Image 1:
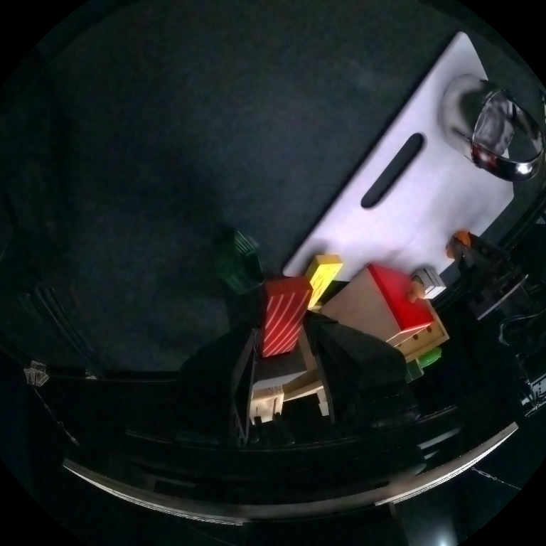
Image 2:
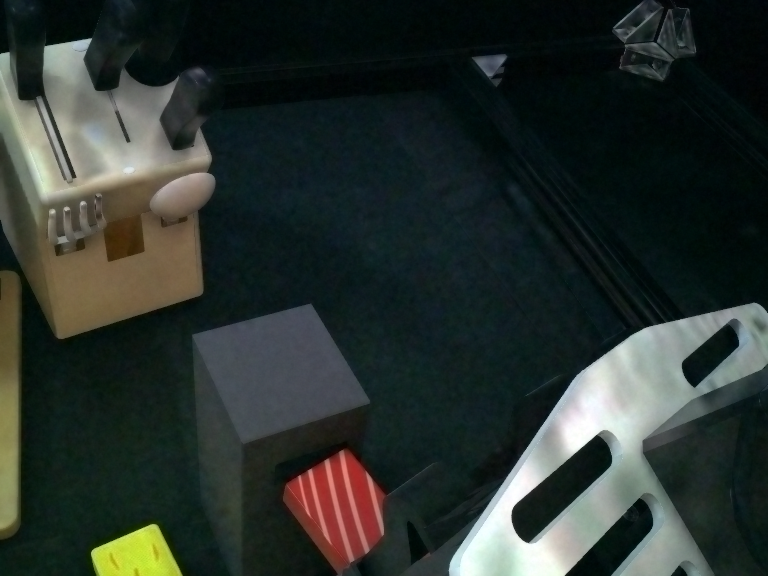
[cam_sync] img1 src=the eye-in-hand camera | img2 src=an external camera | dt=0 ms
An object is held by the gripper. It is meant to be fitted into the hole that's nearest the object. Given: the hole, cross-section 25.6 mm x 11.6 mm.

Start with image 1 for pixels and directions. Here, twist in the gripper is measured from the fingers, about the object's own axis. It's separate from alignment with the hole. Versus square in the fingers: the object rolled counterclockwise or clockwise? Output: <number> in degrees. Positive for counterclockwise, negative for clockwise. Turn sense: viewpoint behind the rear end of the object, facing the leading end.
14

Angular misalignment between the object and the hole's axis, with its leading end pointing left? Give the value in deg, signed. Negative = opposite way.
-14

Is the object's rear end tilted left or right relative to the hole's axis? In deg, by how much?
14° left

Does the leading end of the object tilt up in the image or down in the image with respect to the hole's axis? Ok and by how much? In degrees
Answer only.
3° down

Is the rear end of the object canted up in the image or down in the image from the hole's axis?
up

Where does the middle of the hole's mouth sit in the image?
(273, 349)

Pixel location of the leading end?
(276, 348)

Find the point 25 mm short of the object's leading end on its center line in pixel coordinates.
(279, 333)

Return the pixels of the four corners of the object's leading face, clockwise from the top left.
(258, 345), (289, 338), (293, 350), (262, 358)

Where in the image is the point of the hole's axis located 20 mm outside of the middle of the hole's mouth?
(282, 340)

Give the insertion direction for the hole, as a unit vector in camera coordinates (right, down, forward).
[-0.31, 0.62, 0.72]

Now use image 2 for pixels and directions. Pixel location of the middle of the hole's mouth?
(311, 463)

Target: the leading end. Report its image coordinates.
(314, 472)

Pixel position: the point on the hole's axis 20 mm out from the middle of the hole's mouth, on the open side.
(336, 511)

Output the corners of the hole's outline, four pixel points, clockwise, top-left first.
(275, 464), (347, 440), (344, 461), (274, 485)

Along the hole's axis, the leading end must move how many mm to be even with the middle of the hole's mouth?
3.8 mm

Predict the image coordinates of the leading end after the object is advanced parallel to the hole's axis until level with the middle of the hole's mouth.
(309, 463)

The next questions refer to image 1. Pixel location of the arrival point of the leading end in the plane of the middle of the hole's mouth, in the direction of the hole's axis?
(274, 349)

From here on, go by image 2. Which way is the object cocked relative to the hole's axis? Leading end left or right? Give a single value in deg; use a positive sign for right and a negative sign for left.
-10

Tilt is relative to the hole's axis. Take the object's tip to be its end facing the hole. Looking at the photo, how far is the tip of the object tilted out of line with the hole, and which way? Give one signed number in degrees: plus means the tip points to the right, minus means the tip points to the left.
-10°

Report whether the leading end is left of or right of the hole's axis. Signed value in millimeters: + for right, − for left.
-0.5
